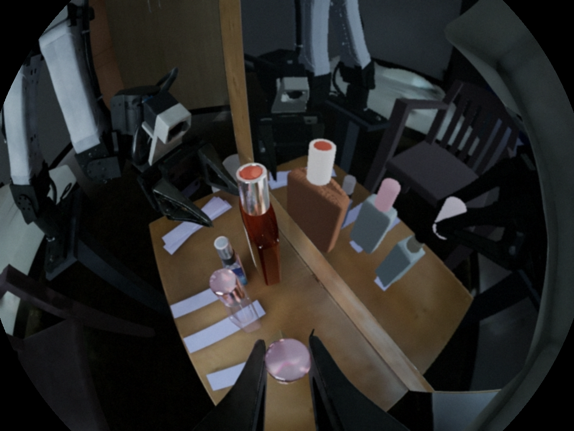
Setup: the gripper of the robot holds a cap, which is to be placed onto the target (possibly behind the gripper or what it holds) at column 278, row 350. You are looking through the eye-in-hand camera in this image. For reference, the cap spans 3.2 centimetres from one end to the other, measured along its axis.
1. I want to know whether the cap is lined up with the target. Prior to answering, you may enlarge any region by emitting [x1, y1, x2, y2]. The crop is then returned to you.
[250, 300, 350, 400]
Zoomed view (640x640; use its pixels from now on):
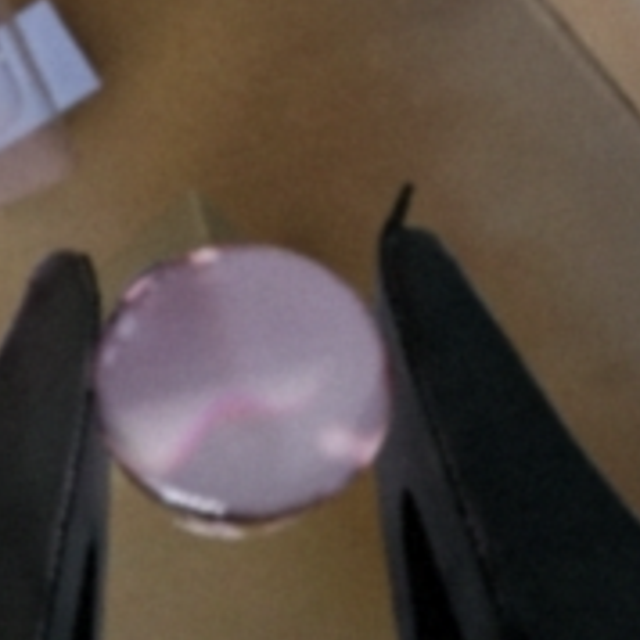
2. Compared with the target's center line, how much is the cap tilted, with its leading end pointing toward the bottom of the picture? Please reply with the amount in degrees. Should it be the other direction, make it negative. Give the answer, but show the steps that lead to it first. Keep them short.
Leading end at (235, 429)
30 mm back along its center line: (243, 379)
If it were straight, that would be at (238, 450)
The difference has a component of 71.2 px toward the top of the picture
At about 15.17 px/mm, that's 71.2 / 15.17 = 4.7 mm
Its tail end leans asin(4.7 / 30) = 9° that way, so its leading end points toward the bottom of the picture
So: 9
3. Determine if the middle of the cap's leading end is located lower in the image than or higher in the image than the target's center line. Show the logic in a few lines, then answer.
Leading end at (235, 429), target at (181, 321)
Gap along the axis ≈ 13.7 mm
Pushed straight on, it lands at (234, 422)
Its miss has a component of 100.7 px toward the bottom of the picture
Scale that way ≈ 10.19 px/mm
Offset = 100.7 / 10.19 = 9.9 mm
So: Lower
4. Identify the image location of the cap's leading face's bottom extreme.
(235, 537)
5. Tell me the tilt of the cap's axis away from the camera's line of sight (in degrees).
6°
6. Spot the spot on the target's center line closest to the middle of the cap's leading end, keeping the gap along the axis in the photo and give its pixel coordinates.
(176, 316)
